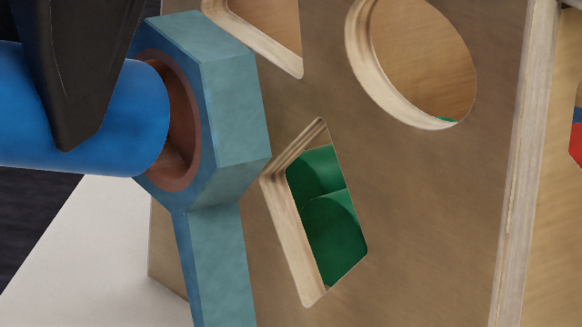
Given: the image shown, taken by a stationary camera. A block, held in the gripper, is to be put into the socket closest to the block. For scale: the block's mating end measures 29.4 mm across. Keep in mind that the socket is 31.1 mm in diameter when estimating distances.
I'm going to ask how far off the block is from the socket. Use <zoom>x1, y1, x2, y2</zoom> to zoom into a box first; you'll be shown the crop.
<zoom>0, 0, 270, 270</zoom>
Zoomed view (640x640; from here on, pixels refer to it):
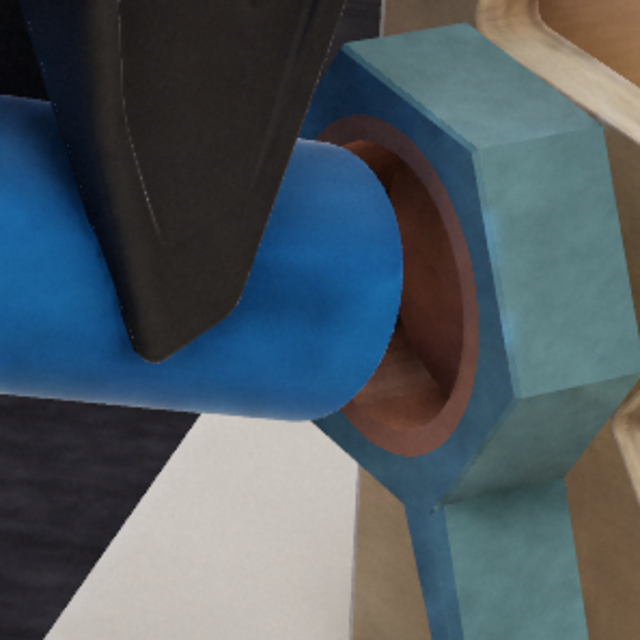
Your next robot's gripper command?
Tilt the block's tail end 14° down in the image and 13° away from the camera, pivoting on its leading end. Shift the block 1.9 mm down in the image. Then slide it straight in.
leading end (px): x=309, y=282
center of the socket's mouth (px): x=382, y=286
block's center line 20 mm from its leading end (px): x=163, y=264
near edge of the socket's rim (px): x=458, y=271
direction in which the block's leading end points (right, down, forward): [0.69, 0.08, 0.72]
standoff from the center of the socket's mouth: 8.7 mm
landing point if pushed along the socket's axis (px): x=379, y=268
